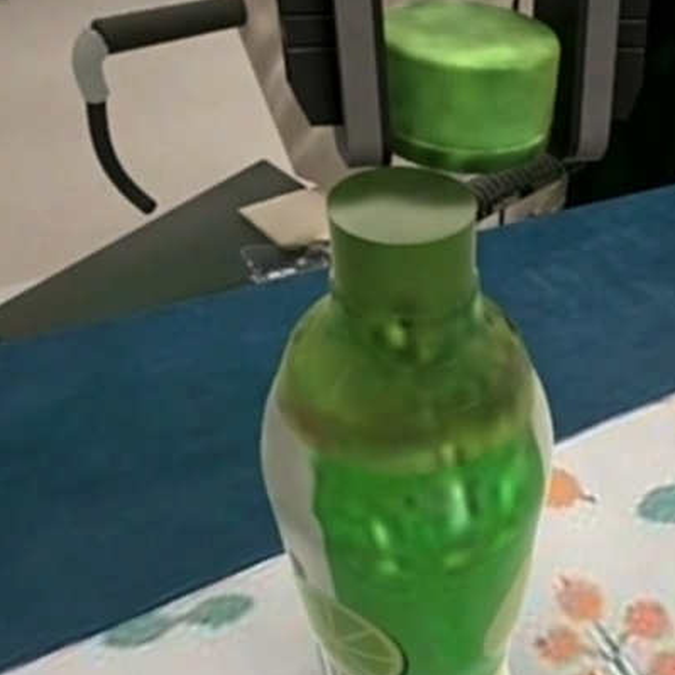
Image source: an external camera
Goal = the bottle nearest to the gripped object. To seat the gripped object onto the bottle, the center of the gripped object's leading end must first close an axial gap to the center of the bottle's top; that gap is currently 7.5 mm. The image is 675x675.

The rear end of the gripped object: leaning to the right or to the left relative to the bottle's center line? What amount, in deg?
Right, 2°
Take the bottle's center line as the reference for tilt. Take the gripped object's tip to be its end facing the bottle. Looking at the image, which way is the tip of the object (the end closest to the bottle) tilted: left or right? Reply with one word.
left
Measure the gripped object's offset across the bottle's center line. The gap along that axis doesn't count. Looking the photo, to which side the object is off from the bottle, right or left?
Right
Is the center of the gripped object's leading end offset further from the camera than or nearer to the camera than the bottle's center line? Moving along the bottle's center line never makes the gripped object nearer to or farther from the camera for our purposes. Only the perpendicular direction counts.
Further
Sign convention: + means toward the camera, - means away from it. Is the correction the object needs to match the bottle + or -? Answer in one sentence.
The correction is +.
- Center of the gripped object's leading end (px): [462, 133]
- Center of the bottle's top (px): [402, 201]
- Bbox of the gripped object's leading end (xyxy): [372, 96, 549, 175]
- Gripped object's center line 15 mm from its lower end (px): [467, 41]
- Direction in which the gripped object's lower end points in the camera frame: [-0.11, 0.70, 0.71]
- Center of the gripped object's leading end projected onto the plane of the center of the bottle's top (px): [461, 174]
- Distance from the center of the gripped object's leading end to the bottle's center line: 14.5 mm
